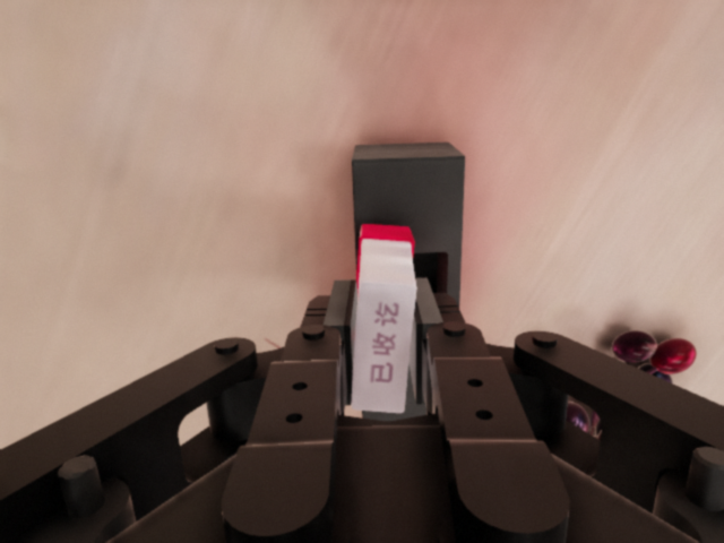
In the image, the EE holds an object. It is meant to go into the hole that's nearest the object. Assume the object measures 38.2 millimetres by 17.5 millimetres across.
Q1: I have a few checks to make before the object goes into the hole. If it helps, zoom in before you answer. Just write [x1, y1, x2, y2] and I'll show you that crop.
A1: [220, 40, 560, 380]
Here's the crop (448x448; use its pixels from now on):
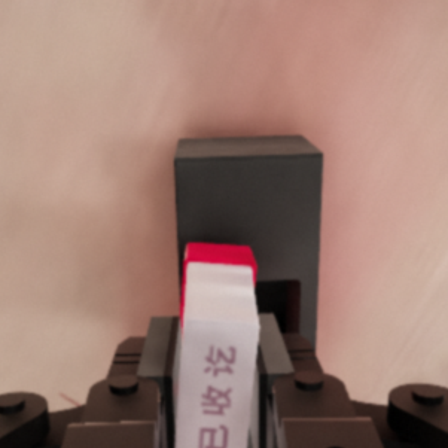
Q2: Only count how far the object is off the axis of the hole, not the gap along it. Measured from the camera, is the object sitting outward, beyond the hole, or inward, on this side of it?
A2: Inward
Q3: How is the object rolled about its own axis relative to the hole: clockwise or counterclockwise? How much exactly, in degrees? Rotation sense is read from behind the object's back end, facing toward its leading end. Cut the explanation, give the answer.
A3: Clockwise, 6°
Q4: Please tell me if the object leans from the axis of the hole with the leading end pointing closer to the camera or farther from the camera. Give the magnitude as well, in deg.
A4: Farther, 5°
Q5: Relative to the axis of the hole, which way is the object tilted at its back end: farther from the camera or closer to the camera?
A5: Closer
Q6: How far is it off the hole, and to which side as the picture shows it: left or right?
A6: 13.0 mm to the left
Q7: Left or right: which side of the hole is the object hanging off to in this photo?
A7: left
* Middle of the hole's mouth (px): (264, 347)
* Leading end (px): (212, 311)
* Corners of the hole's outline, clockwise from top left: (229, 281), (300, 279), (297, 408), (231, 409)
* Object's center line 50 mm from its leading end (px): (214, 380)
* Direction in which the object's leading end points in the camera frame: [0.03, -0.27, 0.96]
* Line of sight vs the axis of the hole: 25°
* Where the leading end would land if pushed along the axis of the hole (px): (212, 307)
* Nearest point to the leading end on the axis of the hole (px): (265, 352)
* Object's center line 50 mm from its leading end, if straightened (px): (216, 400)
